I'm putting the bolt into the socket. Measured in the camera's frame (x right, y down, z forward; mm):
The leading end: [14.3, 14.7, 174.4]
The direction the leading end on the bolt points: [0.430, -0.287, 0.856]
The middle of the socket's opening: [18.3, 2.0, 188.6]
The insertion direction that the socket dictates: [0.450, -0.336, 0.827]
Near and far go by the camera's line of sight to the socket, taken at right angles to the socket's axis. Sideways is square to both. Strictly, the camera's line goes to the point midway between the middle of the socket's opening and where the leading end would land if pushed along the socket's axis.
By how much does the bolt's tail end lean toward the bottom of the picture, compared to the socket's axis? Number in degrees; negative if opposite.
-1
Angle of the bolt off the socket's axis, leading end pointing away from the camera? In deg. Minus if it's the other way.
+3
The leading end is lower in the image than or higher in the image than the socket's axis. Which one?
Lower
